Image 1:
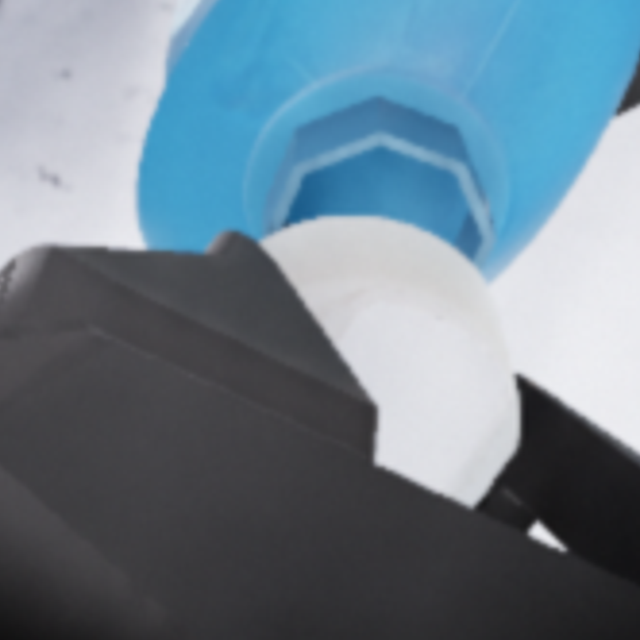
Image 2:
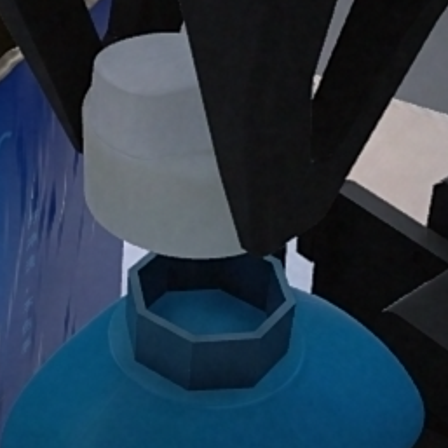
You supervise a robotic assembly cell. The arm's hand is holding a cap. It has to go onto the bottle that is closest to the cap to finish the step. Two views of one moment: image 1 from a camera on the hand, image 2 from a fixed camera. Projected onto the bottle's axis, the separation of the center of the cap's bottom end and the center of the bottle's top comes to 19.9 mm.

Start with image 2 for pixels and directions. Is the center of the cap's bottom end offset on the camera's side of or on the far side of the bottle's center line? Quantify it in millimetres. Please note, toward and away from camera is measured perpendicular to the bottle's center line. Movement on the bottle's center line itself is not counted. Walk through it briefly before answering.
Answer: Image 2: leading end at [192, 189], bottle at [210, 285]
Image 1: leading end at [352, 351], bottle at [380, 241]
Let g be the gap along the axis, d the offset away from image 2's camera, and s the offset to the right in image 2
s ≈ -4.1 mm
In image 2 it looks 13.6 mm out along the axis: 0.76 g + 0.65 d + 0.01 s = 13.6
In image 1 it looks 11.2 mm out along the axis: 0.46 g - 0.89 d - 0.06 s = 11.2
Solving: g = 19.7 mm, d = -2.1 mm
So: Camera's side, 2.1 mm
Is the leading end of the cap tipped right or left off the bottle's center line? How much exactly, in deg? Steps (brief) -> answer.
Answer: Leading end at [192, 189]
10 mm back along its center line: [197, 132]
If it were straight, that would be at [198, 132]
The difference has a component of 0.9 px left
At about 7.16 px/mm, that's 0.9 / 7.16 = 0.1 mm
Its back end leans asin(0.1 / 10) = 1° that way, so its leading end points right
So: Right, 1 degree
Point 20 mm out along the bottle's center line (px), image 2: [221, 183]
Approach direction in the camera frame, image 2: [0.01, 0.78, 0.62]
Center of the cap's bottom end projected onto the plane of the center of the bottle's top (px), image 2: [183, 291]
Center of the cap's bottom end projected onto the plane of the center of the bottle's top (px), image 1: [348, 262]
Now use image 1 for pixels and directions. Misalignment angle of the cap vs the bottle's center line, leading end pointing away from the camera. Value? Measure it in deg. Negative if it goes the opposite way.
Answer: 0
